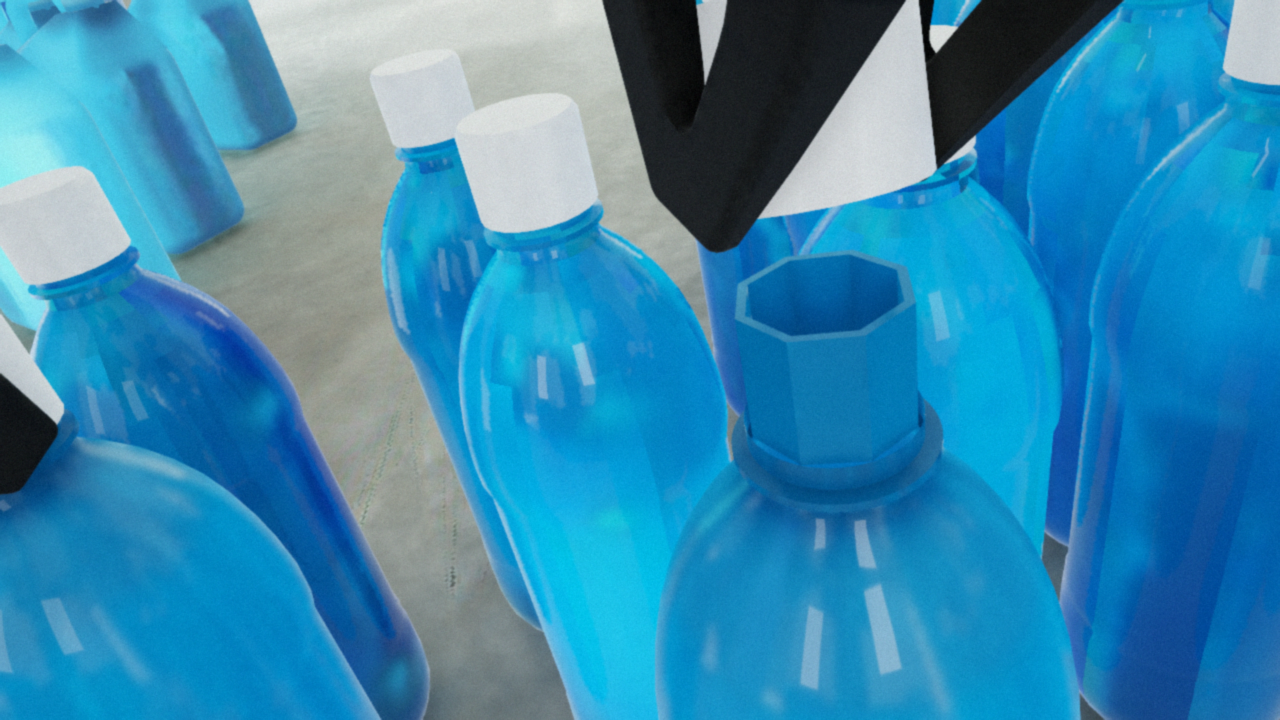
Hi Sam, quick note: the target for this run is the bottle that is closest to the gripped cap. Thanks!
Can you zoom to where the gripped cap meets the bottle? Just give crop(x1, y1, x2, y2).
crop(630, 80, 980, 430)
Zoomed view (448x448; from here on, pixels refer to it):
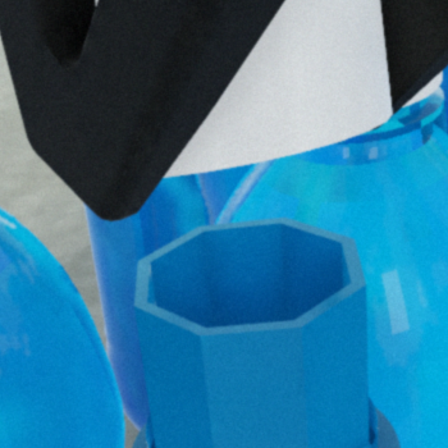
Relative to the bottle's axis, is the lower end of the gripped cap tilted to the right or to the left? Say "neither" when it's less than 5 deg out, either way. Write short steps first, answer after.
Lower end at [230, 141]
10 mm back along its center line: [215, 39]
If it were straight, that would be at [222, 43]
The difference has a component of 6.7 px to the left
At about 10.63 px/mm, that's 6.7 / 10.63 = 0.6 mm
Its top leans asin(0.6 / 10) = 3° that way, so its lower end points to the right
=> neither
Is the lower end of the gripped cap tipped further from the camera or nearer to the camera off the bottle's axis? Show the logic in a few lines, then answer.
If it were straight, the gripped cap would be seen about 67° from end-on
It's seen about 81° from end-on
Its top leans 81 - 67 = 14° further from the camera, so its lower end points nearer to the camera
=> Nearer
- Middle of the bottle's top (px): [245, 272]
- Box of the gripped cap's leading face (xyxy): [79, 105, 392, 180]
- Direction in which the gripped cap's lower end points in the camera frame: [0.21, 0.93, 0.30]
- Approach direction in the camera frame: [0.19, 0.82, 0.53]
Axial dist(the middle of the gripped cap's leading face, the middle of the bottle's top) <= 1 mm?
No
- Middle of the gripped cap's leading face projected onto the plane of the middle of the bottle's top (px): [242, 273]
